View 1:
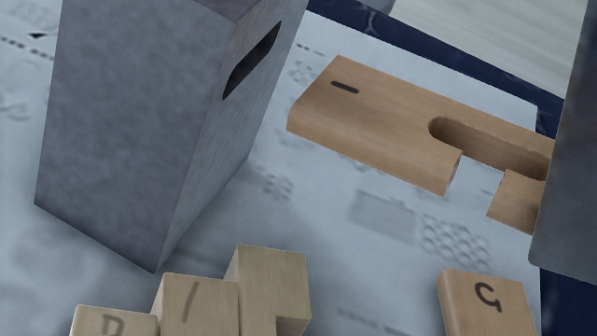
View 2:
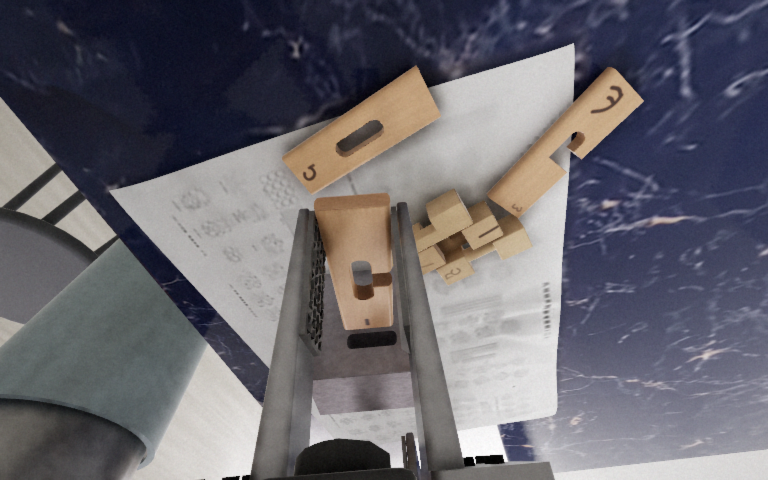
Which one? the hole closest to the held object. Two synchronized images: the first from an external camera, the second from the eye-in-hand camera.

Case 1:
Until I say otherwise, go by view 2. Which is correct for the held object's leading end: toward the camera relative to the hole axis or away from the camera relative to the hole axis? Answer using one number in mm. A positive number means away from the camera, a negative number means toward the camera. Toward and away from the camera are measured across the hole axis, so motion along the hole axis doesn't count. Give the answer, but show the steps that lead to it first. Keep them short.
View 2: leading end at (368, 321), hole at (371, 339)
View 1: leading end at (313, 91), hole at (253, 59)
Let g be the gap along the axis, d the offset away from view 2's camera, and s the offset to the right in view 2
s ≈ -0.1 mm
In view 2 it looks 10.2 mm out along the axis: 0.6 g + 0.8 d = 10.2
In view 1 it looks 16.8 mm out along the axis: 0.98 g + 0.15 d - 0.15 s = 16.8
Solving: g = 17.1 mm, d = -0.1 mm
Answer: -0.1
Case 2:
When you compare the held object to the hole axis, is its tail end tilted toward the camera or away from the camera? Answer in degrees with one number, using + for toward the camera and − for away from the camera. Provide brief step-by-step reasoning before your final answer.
If it were straight, the held object would be seen about 40° from end-on
It's seen about 30° from end-on
Its tail end leans 40 - 30 = 10° toward the camera, so its leading end points away from the camera
Answer: 10
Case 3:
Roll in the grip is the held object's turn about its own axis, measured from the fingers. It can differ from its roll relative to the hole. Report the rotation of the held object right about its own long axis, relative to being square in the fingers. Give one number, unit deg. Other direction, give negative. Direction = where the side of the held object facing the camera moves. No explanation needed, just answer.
1
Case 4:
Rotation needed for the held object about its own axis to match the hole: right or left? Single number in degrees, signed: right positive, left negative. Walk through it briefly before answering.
Across its leading end, its midline runs from (343, 323) to (393, 319)
Matched to the hole, that would run from (343, 323) to (393, 320)
So it's rolled about 2° right
Answer: -2
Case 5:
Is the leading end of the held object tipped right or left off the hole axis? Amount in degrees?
Left, 1°
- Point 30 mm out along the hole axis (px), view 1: (358, 117)
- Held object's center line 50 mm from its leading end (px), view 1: (504, 170)
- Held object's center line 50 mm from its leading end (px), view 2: (361, 267)
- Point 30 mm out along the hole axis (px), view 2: (365, 306)
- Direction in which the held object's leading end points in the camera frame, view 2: [0.03, 0.70, 0.72]
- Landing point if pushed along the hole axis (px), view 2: (371, 339)
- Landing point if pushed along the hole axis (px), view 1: (253, 58)
